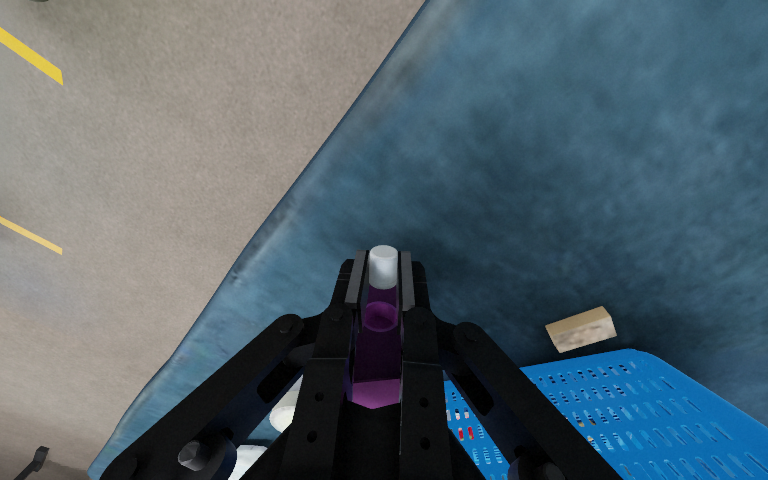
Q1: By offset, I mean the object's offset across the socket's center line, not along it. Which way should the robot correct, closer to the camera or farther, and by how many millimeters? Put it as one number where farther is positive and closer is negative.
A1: -3 mm
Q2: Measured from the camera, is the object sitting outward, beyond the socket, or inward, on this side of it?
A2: Outward
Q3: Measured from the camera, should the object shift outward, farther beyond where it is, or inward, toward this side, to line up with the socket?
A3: Inward
